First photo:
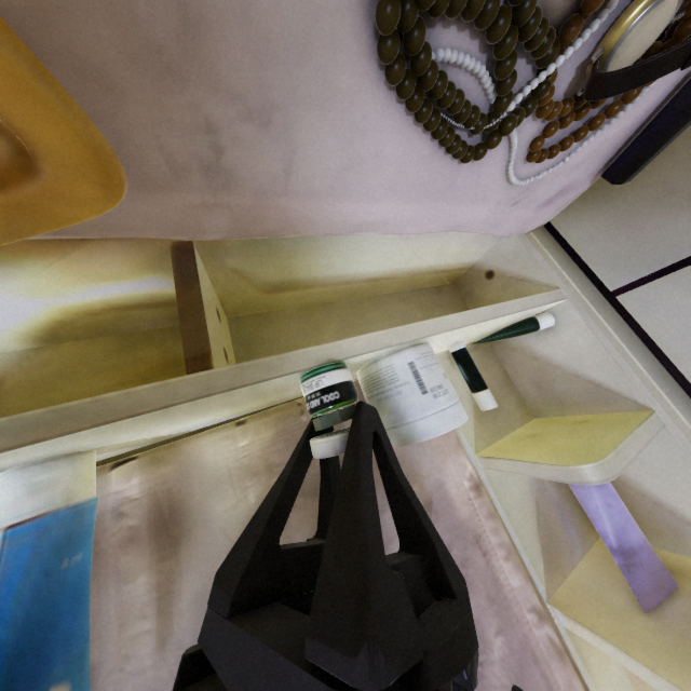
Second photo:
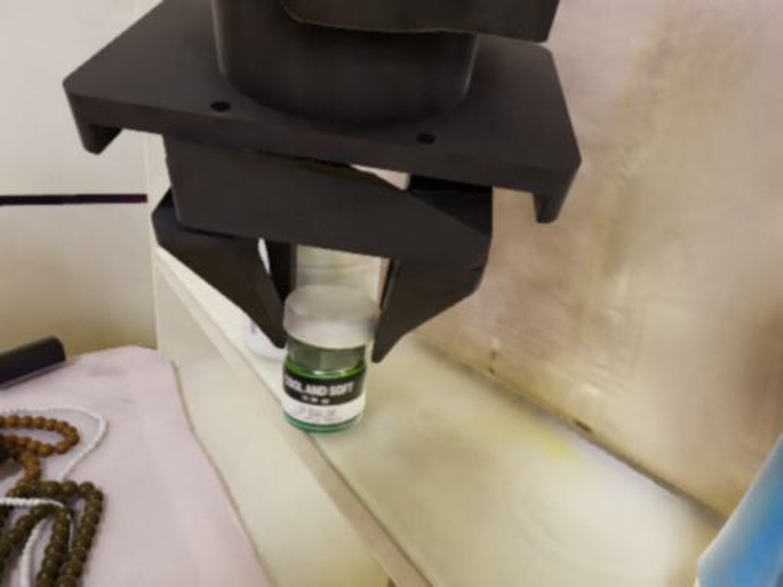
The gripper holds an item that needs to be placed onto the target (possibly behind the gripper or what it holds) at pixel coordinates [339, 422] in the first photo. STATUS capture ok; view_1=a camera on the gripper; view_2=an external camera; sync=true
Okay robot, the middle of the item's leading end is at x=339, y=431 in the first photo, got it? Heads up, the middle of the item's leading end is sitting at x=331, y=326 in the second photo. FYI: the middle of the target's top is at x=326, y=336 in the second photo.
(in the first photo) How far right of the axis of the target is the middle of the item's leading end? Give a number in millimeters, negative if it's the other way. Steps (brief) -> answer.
Leading end at x=339, y=431, target at x=339, y=422
Gap along the axis ≈ 4.3 mm
Pushed straight on, it lands at x=336, y=423
Its miss has a component of 3.4 px left
Scale that way ≈ 1.84 px/mm
Offset = 3.4 / 1.84 = 1.8 mm
Answer: -1.8
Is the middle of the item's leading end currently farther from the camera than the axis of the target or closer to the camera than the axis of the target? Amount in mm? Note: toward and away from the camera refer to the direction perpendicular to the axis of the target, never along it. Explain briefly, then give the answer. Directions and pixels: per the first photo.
The first photo: leading end at x=339, y=431, target at x=339, y=422
The second photo: leading end at x=331, y=326, target at x=326, y=336
Let g be the gap along the axis, d the offset away from the first photo's camera, and s the offset to the right in the first photo
s ≈ -1.8 mm
In the first photo it looks 4.2 mm out along the axis: 1.0 g - 0.04 d = 4.2
In the second photo it looks 1.3 mm across the axis (right is positive): 0.75 d - 0.67 s = 1.3
Solving: g = 4.2 mm, d = 0.1 mm
Answer: 0.1 mm farther
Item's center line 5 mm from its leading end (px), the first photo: x=341, y=441
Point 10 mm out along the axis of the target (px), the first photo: x=345, y=440
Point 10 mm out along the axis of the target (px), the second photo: x=328, y=309
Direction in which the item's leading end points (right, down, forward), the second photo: [-0.14, 0.92, 0.37]
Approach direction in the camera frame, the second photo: [-0.08, 0.95, 0.30]
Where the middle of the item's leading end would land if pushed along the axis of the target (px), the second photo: x=330, y=337
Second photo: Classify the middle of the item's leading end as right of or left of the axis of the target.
Right
